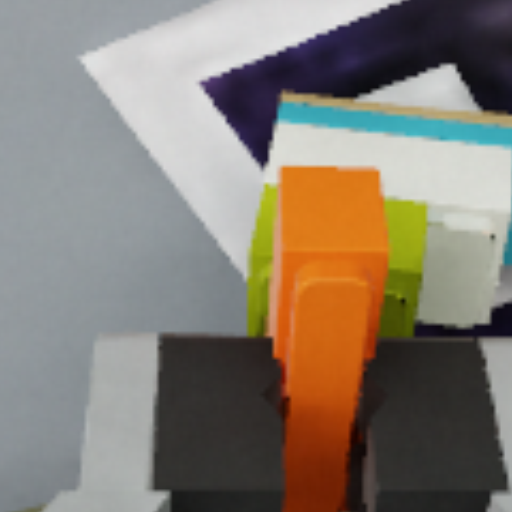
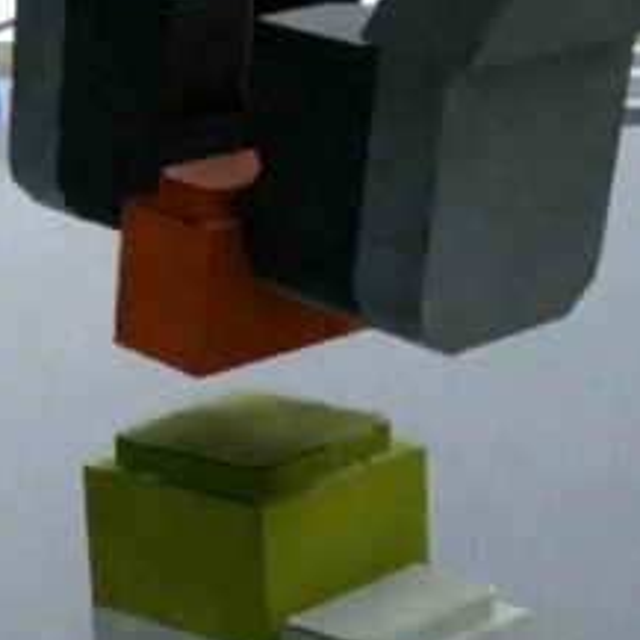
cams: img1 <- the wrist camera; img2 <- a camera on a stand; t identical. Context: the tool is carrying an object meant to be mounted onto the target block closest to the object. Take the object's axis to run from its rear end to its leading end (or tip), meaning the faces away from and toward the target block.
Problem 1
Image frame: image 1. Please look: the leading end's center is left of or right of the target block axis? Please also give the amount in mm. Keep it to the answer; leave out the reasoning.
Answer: 1.6 mm left
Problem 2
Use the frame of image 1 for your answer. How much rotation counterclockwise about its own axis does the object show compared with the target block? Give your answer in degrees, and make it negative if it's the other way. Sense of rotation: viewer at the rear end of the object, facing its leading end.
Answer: -1
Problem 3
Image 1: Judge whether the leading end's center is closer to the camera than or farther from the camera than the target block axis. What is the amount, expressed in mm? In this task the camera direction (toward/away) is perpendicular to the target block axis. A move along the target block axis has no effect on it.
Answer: 8.8 mm closer
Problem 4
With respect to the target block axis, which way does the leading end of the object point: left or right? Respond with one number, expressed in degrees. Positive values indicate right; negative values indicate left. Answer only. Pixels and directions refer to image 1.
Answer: -9
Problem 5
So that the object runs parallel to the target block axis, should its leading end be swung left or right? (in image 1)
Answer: right
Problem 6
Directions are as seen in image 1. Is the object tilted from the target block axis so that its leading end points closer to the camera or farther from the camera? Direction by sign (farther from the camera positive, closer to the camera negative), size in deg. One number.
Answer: 1
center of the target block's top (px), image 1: (328,336)
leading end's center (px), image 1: (314,310)
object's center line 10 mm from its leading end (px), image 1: (319,399)
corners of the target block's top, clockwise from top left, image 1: (255,274), (410,293), (395,394), (252,376)
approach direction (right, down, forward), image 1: [0.13, -0.68, 0.72]
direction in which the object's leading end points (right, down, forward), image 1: [-0.04, -0.68, 0.73]
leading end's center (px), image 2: (326,313)
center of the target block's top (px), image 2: (251,425)
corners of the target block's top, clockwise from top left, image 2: (99,434), (245,385), (405,416), (258,471)
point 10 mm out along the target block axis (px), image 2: (244,274)
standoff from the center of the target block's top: 5.4 mm
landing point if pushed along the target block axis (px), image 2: (329,391)
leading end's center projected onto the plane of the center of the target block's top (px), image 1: (321,266)
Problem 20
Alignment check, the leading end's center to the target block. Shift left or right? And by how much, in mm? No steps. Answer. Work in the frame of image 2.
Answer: 5.1 mm left
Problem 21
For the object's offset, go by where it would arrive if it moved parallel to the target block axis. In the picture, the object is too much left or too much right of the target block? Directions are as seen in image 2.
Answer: Too much right
